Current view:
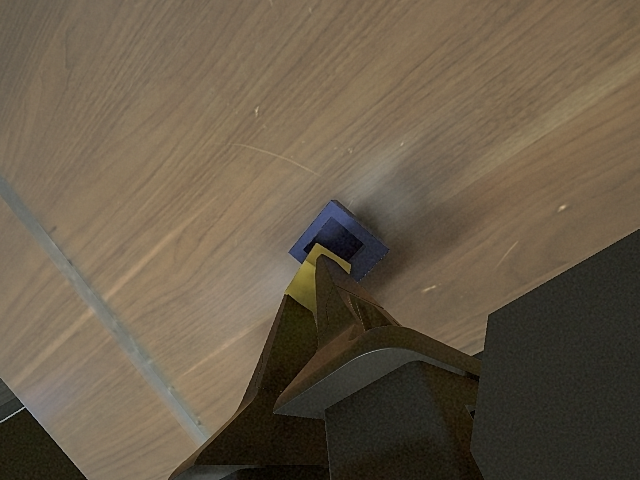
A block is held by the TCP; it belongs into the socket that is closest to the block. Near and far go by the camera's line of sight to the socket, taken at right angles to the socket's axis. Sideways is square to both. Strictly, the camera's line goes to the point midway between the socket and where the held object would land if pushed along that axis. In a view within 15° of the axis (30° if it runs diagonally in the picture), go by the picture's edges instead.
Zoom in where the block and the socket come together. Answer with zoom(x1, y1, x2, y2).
zoom(260, 200, 420, 360)
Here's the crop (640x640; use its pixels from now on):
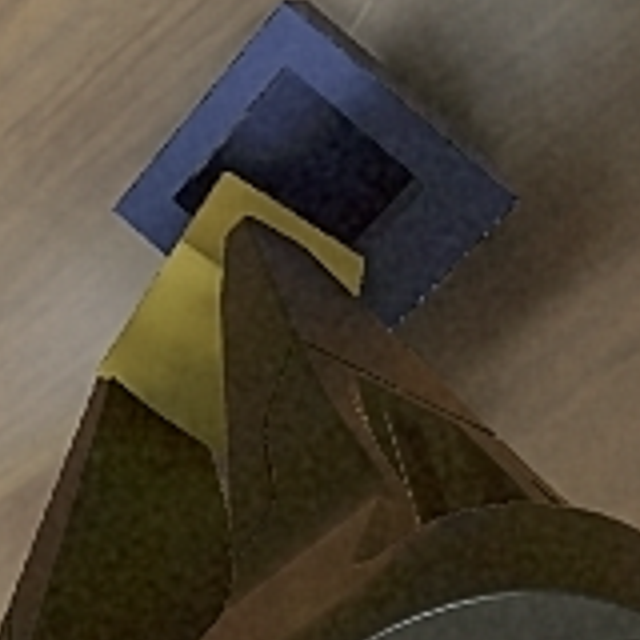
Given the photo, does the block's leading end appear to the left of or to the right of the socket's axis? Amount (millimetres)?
left, 0.1 mm
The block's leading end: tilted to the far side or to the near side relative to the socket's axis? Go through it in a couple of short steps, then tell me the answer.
Leading end at (255, 272)
20 mm back along its center line: (223, 343)
If it were straight, that would be at (231, 320)
The difference has a component of 25.0 px to the far side
At about 6.99 px/mm, that's 25.0 / 6.99 = 3.6 mm
Its back end leans asin(3.6 / 20) = 10° that way, so its leading end points to the near side
Answer: near side
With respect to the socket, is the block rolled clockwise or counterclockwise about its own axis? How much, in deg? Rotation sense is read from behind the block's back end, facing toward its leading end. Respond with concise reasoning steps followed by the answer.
Across its leading end, its midline runs from (188, 229) to (322, 316)
Matched to the socket, that would run from (193, 222) to (316, 322)
So it's rolled about 7° counterclockwise
Answer: counterclockwise, 7°
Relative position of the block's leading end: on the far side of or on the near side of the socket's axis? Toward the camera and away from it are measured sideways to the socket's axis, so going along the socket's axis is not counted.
far side
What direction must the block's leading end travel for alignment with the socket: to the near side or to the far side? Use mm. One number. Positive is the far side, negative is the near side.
-13.4
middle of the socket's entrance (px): (295, 193)
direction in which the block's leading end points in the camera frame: [0.23, -0.35, 0.91]
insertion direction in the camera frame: [0.18, -0.19, 0.97]
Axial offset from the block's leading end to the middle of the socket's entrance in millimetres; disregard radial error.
Can't tell exactly from nearly end-on: probably 0 to 14 mm. A side view would settle it.
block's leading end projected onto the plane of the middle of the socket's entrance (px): (258, 266)
